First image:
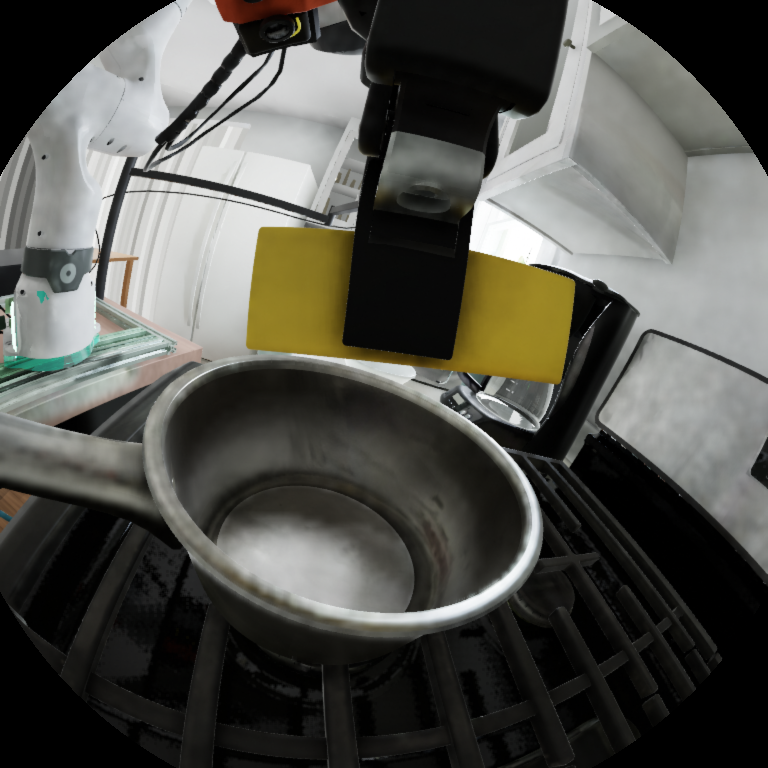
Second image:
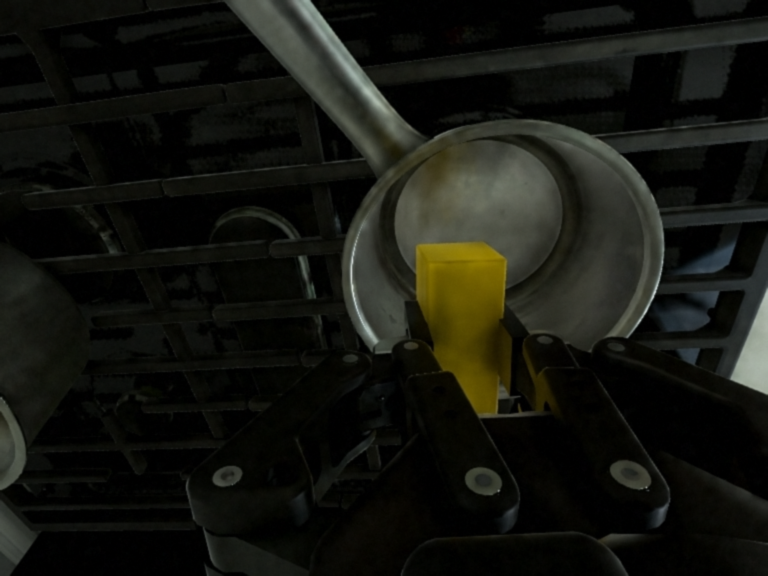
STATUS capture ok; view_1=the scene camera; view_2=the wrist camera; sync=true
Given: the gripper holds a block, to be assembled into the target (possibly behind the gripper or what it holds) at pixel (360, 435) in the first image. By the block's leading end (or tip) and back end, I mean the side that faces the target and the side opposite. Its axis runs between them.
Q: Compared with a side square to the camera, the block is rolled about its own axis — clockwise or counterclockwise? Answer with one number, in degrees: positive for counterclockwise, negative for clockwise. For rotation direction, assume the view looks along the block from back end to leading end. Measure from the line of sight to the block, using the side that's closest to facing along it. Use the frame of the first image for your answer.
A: 10.0
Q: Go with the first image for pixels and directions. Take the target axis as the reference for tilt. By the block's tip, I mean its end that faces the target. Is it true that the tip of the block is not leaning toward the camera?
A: No
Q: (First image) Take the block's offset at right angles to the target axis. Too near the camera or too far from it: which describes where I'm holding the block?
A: Too near the camera.
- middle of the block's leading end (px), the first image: x=409, y=359
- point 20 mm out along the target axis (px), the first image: x=378, y=389
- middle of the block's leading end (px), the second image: x=448, y=332
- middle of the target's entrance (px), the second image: x=495, y=283
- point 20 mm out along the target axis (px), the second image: x=502, y=305
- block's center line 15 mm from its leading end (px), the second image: x=456, y=348
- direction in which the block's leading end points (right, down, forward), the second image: [-0.06, -0.31, 0.95]
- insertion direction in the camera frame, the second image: [0.06, -0.52, 0.85]
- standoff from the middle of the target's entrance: 39.5 mm
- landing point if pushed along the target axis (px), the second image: x=443, y=284
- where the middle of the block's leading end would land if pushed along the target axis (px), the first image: x=360, y=476
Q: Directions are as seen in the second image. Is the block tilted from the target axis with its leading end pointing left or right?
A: left
